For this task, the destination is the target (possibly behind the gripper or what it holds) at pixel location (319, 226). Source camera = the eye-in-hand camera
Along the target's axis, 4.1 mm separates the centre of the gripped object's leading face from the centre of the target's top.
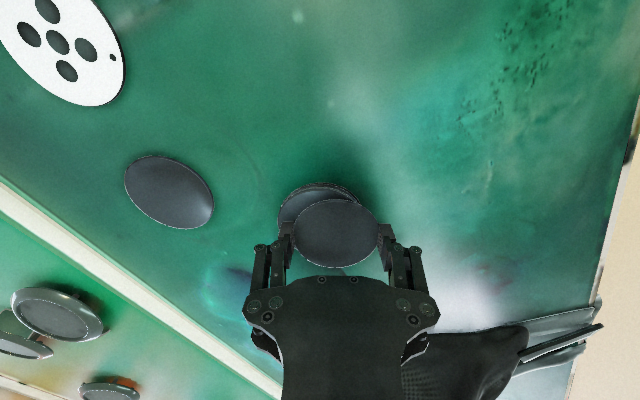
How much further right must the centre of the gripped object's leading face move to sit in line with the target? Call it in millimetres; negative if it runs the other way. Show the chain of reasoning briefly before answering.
Leading end at [335, 235], target at [319, 226]
Gap along the axis ≈ 4.1 mm
Pushed straight on, it lands at [335, 231]
Its miss has a component of 16.0 px right
Scale that way ≈ 1.34 px/mm
Offset = 16.0 / 1.34 = 11.9 mm
So: -11.9
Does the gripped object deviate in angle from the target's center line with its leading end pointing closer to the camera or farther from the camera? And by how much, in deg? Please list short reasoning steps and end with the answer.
Leading end at [335, 235]
10 mm back along its center line: [336, 244]
If it were straight, that would be at [335, 245]
The difference has a component of 0.2 px closer to the camera
At about 1.04 px/mm, that's 0.2 / 1.04 = 0.2 mm
Its rear end leans asin(0.2 / 10) = 1° that way, so its leading end points farther from the camera
So: 1° farther
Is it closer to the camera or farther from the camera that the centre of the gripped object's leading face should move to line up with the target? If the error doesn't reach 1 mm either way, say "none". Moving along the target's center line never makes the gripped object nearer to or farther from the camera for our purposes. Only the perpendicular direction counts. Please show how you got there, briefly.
Leading end at [335, 235], target at [319, 226]
Gap along the axis ≈ 4.1 mm
Pushed straight on, it lands at [335, 231]
Its miss has a component of 5.0 px farther from the camera
Scale that way ≈ 1.02 px/mm
Offset = 5.0 / 1.02 = 4.9 mm
So: closer
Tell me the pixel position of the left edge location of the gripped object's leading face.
[292, 234]
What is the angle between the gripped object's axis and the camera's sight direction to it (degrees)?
41
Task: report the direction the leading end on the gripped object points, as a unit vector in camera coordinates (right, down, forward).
[0.03, -0.53, 0.85]
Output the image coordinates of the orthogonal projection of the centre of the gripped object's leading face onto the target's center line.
[319, 229]
